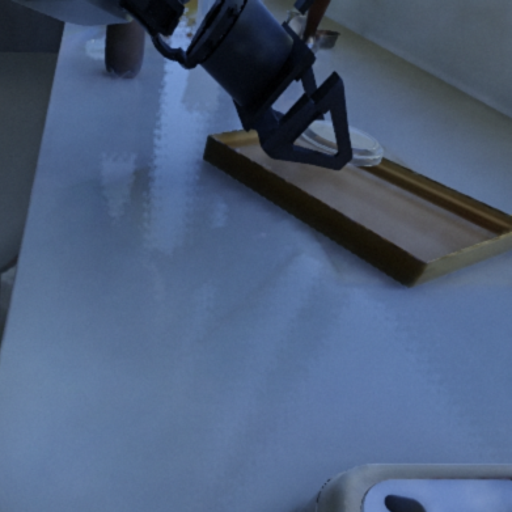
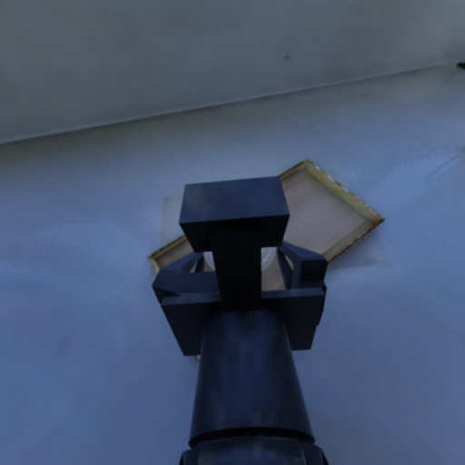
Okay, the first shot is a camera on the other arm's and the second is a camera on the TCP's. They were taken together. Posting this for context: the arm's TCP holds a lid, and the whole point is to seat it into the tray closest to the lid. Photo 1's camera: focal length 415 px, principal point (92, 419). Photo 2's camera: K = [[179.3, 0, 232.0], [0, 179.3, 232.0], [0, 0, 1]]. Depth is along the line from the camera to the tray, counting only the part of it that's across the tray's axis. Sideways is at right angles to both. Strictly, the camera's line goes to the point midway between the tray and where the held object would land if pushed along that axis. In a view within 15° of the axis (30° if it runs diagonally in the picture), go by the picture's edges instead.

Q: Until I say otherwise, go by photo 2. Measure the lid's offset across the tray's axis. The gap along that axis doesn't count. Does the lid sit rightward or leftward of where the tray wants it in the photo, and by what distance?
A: Leftward, 32.5 mm
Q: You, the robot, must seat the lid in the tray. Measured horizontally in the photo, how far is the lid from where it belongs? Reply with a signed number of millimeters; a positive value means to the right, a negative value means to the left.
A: -32.5 mm
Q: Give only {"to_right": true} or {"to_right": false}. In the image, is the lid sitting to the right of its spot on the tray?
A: {"to_right": false}
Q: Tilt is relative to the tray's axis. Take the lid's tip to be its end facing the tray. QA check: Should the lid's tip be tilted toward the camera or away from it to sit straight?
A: The tip should be tilted 6° away from the camera.
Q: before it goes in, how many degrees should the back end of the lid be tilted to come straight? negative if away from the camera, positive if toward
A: +6°
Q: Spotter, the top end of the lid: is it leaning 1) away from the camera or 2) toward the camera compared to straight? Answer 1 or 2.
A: 1
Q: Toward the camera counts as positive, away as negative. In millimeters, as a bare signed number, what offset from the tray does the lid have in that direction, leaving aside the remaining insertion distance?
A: 13.1
